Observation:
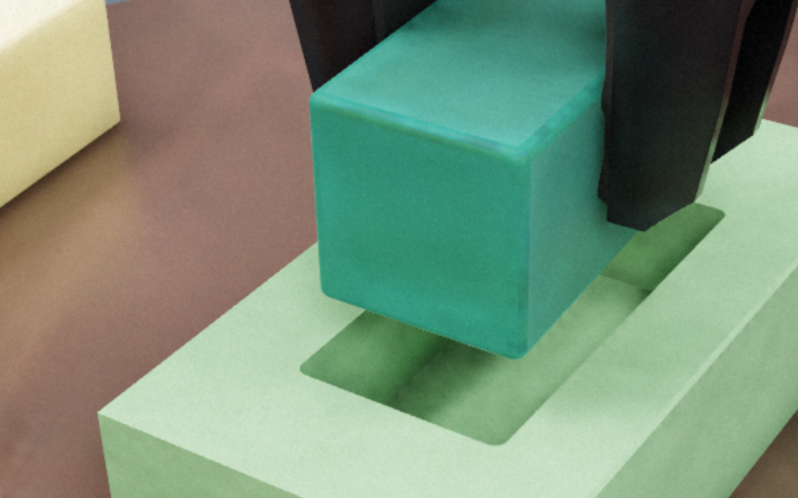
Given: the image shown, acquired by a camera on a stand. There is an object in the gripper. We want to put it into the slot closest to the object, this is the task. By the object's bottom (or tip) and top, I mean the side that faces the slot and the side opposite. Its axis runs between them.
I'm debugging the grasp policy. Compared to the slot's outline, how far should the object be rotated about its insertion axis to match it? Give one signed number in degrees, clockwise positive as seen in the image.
2°

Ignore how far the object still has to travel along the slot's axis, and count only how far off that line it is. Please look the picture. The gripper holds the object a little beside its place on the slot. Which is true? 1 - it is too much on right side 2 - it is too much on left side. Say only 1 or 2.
1

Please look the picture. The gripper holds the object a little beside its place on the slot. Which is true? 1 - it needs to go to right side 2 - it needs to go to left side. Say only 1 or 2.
2

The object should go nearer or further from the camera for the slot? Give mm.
Nearer, 5.8 mm.

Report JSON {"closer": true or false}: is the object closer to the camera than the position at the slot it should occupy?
{"closer": false}
